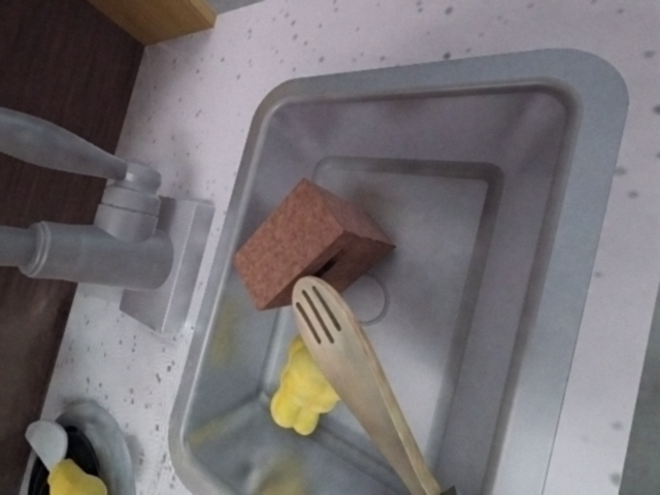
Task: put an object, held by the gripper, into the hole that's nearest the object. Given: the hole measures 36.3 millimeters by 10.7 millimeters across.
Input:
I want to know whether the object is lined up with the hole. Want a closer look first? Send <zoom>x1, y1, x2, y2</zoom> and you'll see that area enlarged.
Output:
<zoom>80, 105, 470, 495</zoom>
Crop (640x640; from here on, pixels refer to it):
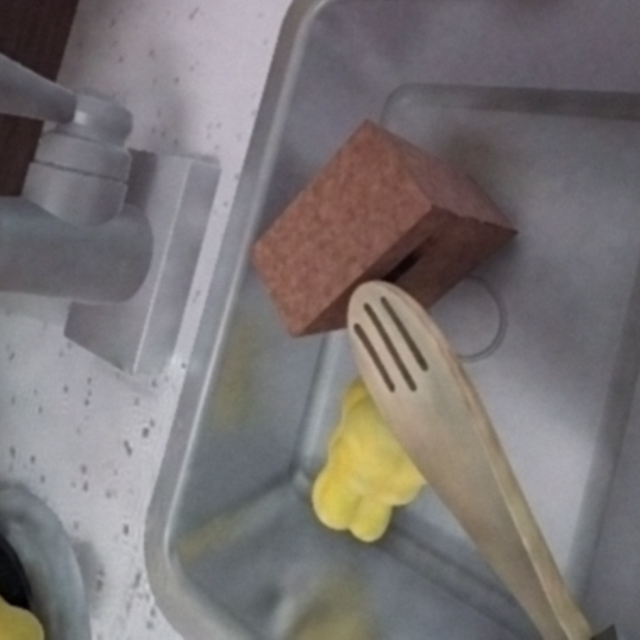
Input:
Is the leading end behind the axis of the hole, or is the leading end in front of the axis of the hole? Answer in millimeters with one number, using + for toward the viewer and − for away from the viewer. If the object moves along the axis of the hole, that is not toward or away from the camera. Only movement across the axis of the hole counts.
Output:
13.7
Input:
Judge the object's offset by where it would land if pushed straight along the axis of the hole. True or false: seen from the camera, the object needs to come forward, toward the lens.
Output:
False
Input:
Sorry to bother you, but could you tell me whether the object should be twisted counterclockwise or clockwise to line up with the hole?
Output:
Clockwise
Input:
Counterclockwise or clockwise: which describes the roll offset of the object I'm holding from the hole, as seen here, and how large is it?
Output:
Counterclockwise, 15°.
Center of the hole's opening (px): [397, 272]
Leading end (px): [358, 288]
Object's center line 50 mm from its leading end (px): [456, 451]
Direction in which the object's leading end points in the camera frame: [-0.53, -0.77, 0.36]
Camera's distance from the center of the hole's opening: 13.8 cm
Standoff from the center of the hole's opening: 2.1 mm
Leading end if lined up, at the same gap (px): [400, 277]
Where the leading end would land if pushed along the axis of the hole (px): [355, 282]
